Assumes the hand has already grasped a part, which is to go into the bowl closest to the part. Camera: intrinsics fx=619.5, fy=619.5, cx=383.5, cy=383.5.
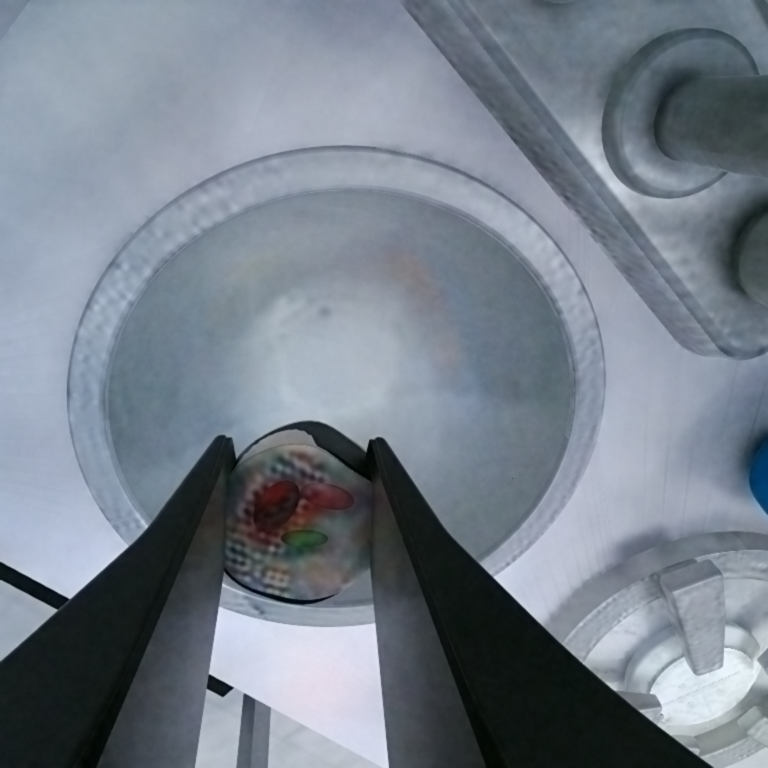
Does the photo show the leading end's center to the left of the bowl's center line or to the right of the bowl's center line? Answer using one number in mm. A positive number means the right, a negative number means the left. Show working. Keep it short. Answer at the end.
Leading end at (307, 486), bowl at (350, 431)
Gap along the axis ≈ 47.0 mm
Pushed straight in, it lands at (306, 394)
Its miss has a component of 40.9 px to the left
Scale that way ≈ 3.38 px/mm
Offset = 40.9 / 3.38 = 12.1 mm
=> -12.1
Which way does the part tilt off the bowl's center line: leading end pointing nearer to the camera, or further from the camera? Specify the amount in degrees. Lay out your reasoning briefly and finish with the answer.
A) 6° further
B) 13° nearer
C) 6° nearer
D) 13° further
If it were straight, the part would be seen about 34° from end-on
It's seen about 28° from end-on
Its tail end leans 34 - 28 = 6° nearer to the camera, so its leading end points further from the camera
=> A
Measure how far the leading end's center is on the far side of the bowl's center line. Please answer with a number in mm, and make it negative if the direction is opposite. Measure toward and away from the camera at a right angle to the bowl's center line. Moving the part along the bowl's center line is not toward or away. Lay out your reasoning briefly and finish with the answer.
Leading end at (307, 486), bowl at (350, 431)
Gap along the axis ≈ 47.0 mm
Pushed straight in, it lands at (306, 394)
Its miss has a component of 40.3 px nearer to the camera
Scale that way ≈ 2.98 px/mm
Offset = 40.3 / 2.98 = 13.5 mm
=> -13.5
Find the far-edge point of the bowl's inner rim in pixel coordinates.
(361, 606)
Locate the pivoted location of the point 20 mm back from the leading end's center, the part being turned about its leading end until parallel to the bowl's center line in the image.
(307, 545)
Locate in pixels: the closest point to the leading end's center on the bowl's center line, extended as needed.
(363, 529)
